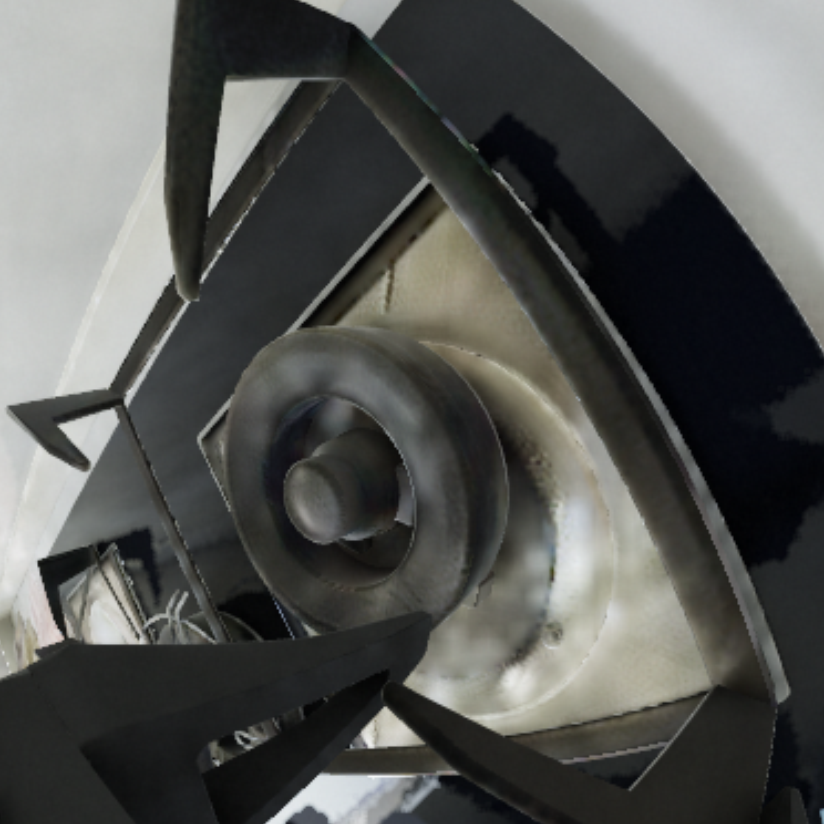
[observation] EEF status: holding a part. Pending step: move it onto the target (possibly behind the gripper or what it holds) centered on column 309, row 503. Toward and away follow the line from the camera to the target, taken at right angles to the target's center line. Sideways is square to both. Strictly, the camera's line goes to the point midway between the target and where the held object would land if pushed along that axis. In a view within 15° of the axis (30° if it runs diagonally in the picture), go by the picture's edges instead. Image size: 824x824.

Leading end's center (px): x=315, y=500
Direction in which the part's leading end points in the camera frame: [0.73, -0.17, 0.67]
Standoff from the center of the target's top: 6 mm
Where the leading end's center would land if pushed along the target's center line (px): x=328, y=495
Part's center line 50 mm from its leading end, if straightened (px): x=193, y=545
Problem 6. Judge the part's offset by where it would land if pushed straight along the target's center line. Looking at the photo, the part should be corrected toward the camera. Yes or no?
No
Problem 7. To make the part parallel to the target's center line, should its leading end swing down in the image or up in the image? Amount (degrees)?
Down, 1°
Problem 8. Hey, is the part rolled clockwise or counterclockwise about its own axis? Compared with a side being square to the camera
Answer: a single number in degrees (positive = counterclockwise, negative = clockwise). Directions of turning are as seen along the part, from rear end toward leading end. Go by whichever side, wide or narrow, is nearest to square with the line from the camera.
7
